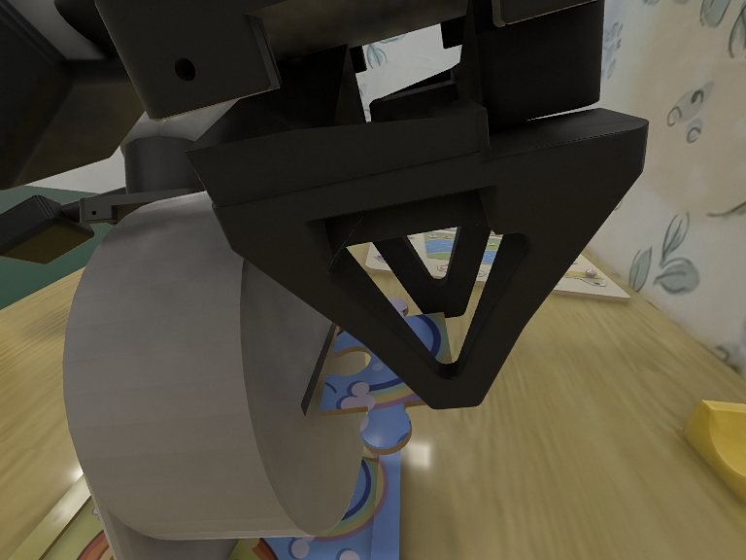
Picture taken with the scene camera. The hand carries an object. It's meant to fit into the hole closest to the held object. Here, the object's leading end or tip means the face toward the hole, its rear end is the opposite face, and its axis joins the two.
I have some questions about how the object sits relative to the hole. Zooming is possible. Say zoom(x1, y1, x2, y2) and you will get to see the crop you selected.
zoom(220, 170, 610, 560)
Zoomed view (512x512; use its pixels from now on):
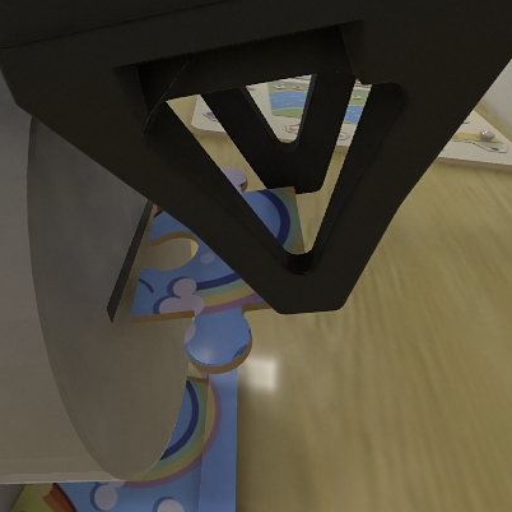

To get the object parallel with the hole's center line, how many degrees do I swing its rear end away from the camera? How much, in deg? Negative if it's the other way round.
0

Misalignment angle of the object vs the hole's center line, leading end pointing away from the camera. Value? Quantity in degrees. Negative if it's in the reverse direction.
0

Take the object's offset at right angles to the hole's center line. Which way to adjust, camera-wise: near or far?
Far.

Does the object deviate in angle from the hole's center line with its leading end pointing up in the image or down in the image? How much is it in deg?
Down, 1 degree

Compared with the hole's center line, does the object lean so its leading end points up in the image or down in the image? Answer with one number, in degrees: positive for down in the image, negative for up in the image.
1
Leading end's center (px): [145, 256]
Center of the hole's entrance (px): [143, 222]
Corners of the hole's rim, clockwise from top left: [163, 159], [166, 170], [111, 324], [106, 308]
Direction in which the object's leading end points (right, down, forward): [-0.97, 0.17, 0.17]
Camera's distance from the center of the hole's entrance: 14.5 cm
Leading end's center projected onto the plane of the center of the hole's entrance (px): [138, 257]
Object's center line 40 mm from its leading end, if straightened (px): [294, 240]
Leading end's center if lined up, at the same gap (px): [150, 221]
